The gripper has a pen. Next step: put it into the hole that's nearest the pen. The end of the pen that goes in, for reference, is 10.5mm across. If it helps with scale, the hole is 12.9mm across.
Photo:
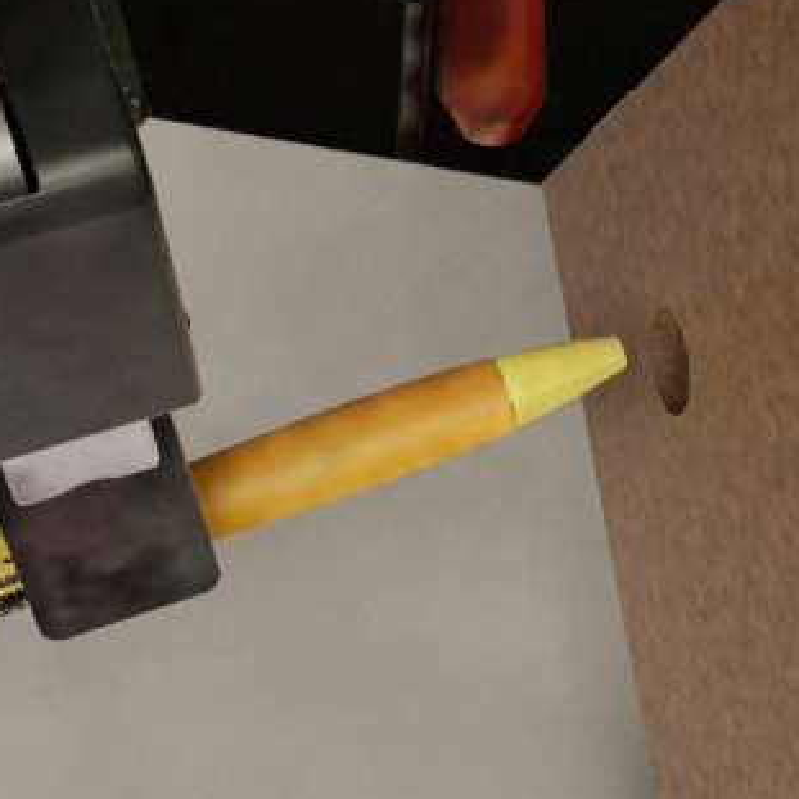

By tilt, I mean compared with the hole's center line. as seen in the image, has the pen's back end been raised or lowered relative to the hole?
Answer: it's been lowered.
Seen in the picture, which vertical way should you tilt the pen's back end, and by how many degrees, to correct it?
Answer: Up, 11.6°
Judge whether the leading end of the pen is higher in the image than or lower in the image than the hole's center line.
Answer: higher
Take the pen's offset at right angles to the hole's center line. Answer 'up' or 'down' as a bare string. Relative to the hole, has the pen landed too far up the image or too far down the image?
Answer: up
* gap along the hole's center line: 2 mm
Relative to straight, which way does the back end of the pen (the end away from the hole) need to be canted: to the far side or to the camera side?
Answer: Camera side
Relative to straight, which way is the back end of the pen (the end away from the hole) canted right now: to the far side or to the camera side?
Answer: Far side
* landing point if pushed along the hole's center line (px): (638, 348)
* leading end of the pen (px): (621, 350)
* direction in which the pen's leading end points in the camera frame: [0.93, -0.34, 0.16]
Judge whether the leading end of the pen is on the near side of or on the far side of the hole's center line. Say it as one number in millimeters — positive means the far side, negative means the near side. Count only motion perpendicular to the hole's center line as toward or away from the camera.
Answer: 10
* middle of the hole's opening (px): (669, 361)
